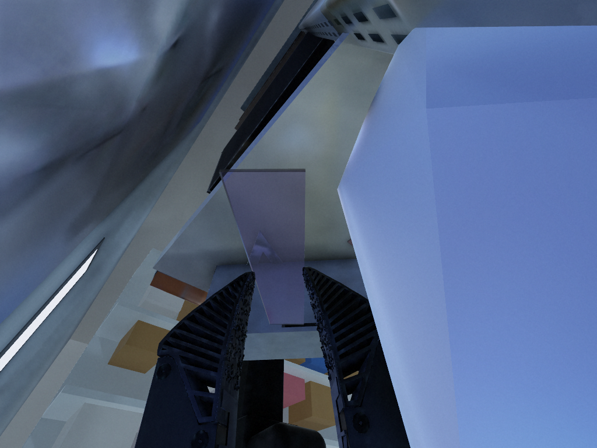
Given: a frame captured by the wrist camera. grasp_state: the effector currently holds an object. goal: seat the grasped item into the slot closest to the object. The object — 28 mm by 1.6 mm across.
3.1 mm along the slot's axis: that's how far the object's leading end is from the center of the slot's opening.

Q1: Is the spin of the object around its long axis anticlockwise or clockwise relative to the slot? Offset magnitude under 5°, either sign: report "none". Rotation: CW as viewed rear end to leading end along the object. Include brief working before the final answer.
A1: Across its leading end, its midline runs from [270, 323] to [303, 324]
Matched to the slot, that would run from [270, 324] to [303, 323]
So it's rolled about 2° clockwise
Answer: none
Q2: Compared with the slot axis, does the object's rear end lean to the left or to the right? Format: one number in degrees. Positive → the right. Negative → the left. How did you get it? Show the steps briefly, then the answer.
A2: Leading end at [286, 324]
50 mm back along its center line: [283, 300]
If it were straight, that would be at [281, 285]
The difference has a component of 0.8 px to the right
At about 1.46 px/mm, that's 0.8 / 1.46 = 0.5 mm
Its rear end leans asin(0.5 / 50) = 1° that way, so its leading end points to the left
Answer: 1
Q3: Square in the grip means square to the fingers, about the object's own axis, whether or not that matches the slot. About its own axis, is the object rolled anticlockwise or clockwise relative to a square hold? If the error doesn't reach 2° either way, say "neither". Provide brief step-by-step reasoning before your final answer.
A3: Across its leading end, its midline runs from [270, 323] to [303, 324]
Square in the fingers, that would run from [269, 325] to [303, 322]
So it's rolled about 6° clockwise
Answer: Clockwise
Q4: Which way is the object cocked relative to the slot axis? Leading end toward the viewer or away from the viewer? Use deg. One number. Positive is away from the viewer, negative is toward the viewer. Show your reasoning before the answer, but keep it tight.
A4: If it were straight, the object would be seen about 30° from end-on
It's seen about 17° from end-on
Its rear end leans 30 - 17 = 13° toward the viewer, so its leading end points away from the viewer
Answer: 13
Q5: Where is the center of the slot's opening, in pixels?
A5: [301, 325]
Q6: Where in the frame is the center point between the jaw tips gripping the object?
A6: [277, 262]
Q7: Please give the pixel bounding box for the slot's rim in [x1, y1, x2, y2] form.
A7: [284, 322, 319, 327]
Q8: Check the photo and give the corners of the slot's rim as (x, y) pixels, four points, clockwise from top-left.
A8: [284, 324], [319, 322], [319, 325], [284, 327]
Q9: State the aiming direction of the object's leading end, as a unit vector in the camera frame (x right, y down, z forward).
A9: [0.01, 0.63, 0.78]
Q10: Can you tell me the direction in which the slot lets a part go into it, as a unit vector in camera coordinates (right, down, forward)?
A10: [0.05, 0.79, 0.62]
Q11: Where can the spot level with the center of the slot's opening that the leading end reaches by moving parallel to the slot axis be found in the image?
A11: [287, 326]
